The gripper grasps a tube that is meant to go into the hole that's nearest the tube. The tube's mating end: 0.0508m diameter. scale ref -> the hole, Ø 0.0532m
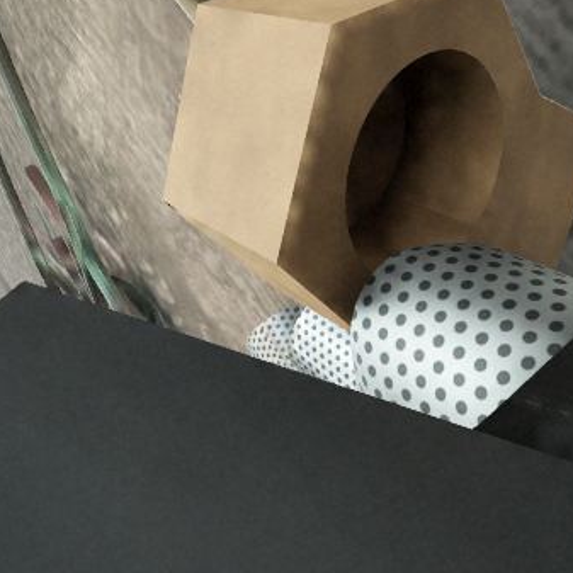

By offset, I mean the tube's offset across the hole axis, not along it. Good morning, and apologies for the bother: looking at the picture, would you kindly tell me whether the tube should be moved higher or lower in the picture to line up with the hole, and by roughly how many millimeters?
Higher, by 34.7 mm
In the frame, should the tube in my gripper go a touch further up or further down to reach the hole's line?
up
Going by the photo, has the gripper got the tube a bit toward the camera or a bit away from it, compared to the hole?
A bit away from the camera, 14.0 mm.
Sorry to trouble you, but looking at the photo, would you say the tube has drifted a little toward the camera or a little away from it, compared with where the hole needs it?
away
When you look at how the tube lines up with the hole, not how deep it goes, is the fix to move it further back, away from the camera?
No
